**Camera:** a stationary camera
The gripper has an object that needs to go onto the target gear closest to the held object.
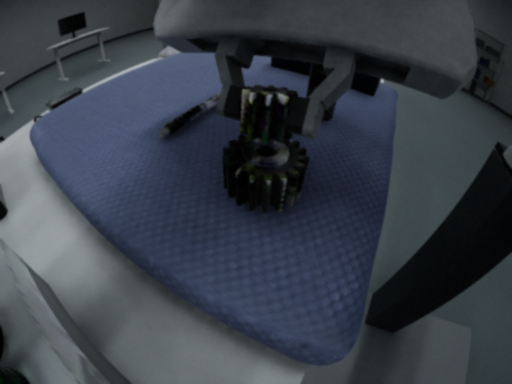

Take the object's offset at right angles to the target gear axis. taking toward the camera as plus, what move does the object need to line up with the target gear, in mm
+4.0 mm
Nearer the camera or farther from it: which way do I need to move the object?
Nearer the camera.
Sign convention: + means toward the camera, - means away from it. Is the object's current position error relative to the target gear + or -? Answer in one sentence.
The error is -.
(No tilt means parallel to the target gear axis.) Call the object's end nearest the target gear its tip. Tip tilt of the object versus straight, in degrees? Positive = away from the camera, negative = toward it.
-9°
